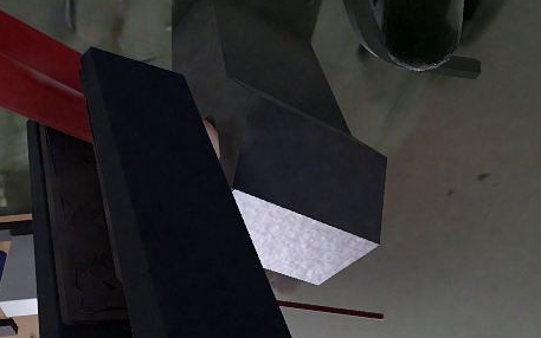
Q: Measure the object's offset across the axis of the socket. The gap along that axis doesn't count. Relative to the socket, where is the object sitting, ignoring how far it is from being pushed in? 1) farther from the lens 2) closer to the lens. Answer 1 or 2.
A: 2
